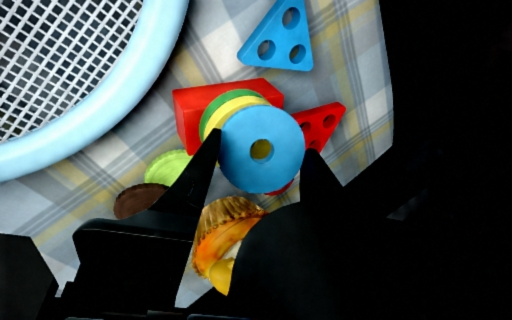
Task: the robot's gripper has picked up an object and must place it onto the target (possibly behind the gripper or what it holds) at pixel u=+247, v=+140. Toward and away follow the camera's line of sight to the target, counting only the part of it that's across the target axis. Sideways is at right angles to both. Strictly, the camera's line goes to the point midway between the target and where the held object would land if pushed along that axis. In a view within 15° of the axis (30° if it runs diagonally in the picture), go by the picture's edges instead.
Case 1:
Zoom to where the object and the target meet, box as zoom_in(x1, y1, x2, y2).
zoom_in(160, 60, 330, 230)
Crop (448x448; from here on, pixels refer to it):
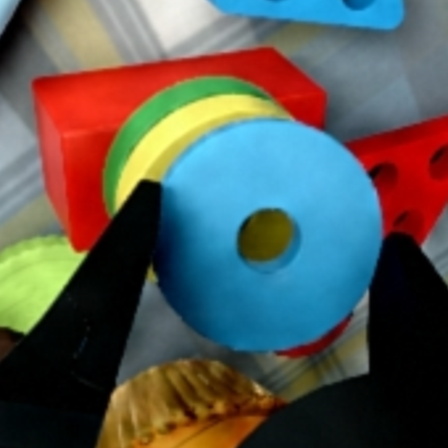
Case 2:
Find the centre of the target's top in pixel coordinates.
(231, 210)
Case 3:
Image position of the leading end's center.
(262, 231)
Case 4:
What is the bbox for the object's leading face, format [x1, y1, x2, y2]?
[147, 117, 370, 339]
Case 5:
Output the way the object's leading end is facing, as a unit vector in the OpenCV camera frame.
[-0.16, -0.25, 0.96]
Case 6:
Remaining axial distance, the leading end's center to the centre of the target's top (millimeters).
10 mm
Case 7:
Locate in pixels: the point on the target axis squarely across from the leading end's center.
(252, 238)
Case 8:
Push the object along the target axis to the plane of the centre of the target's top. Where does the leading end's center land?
(240, 204)
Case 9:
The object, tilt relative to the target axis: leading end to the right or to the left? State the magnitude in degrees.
0 deg
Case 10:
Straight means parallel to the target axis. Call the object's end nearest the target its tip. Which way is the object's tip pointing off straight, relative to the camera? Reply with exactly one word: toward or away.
away
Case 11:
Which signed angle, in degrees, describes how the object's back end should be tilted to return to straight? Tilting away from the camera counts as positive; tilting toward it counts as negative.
+26°
